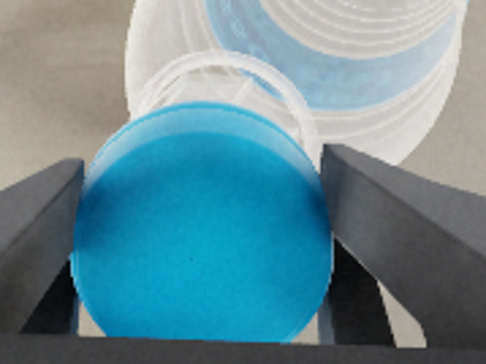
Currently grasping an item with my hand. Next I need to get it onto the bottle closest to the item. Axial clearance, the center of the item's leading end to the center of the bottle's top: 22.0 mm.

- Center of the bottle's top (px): [200, 176]
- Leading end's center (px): [201, 219]
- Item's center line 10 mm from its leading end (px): [201, 249]
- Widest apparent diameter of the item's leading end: 248 px
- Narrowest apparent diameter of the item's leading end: 230 px
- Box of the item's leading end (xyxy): [78, 99, 326, 330]
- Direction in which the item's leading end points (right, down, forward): [0.03, -0.37, 0.93]
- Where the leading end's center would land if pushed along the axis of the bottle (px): [240, 157]
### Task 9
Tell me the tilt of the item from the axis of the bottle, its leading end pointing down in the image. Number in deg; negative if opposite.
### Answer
4
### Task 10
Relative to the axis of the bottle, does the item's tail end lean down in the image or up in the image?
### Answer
Up
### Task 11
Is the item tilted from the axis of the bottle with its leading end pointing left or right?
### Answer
Left
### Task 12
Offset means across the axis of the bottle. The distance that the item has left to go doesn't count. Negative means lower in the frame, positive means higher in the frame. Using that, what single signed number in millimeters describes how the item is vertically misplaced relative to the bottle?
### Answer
+3.8 mm
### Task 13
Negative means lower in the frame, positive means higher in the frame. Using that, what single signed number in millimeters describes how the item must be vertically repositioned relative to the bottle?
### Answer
-3.8 mm
